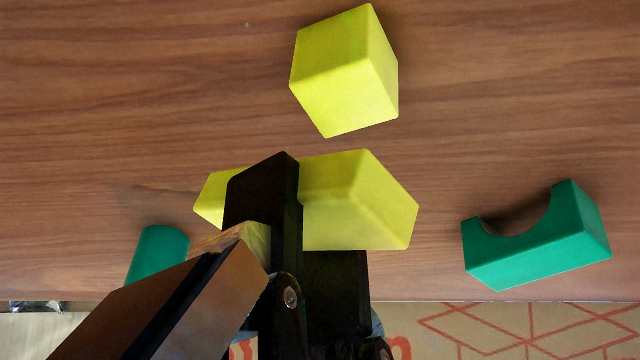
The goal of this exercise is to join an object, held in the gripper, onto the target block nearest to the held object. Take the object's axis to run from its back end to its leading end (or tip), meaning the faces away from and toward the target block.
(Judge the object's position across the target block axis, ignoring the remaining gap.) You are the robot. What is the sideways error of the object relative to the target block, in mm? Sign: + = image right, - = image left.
-8.7 mm
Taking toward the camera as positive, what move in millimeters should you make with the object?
0.8 mm
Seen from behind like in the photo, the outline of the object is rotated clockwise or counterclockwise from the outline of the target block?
counterclockwise
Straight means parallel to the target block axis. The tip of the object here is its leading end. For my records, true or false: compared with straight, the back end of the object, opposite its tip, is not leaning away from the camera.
False
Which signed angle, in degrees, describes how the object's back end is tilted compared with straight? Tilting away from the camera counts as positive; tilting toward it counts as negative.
+9°
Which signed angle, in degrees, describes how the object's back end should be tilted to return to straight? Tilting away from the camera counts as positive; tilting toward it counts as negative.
-9°
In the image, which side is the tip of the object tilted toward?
Right
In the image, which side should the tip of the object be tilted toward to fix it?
Left
